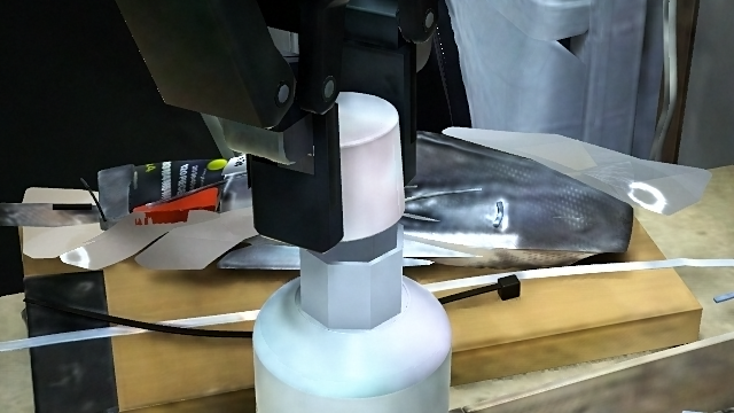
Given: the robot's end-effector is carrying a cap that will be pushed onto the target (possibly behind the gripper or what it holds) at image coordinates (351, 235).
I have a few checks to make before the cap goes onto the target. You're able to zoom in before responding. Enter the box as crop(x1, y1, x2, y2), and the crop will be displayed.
crop(230, 90, 470, 330)
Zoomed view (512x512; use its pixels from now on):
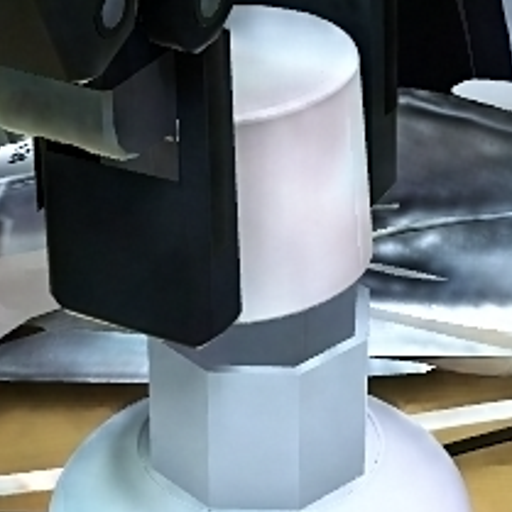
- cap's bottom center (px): (234, 259)
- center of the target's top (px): (259, 310)
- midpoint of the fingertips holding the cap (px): (227, 255)
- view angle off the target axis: 55°
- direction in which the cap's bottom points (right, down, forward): [0.08, 0.89, 0.46]
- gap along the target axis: 4.4 mm
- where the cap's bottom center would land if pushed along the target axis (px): (234, 290)

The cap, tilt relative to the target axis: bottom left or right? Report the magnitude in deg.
4° right

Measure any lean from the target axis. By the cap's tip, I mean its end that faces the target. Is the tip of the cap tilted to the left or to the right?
The tip is tilted to the right.

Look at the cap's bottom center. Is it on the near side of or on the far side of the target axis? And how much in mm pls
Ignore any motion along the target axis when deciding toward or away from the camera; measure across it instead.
4.1 mm to the far side

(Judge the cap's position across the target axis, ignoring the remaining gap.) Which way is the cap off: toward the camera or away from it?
Away from the camera, 4.1 mm.

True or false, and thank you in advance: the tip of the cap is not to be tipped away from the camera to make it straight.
False

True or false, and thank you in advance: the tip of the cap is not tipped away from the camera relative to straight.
True
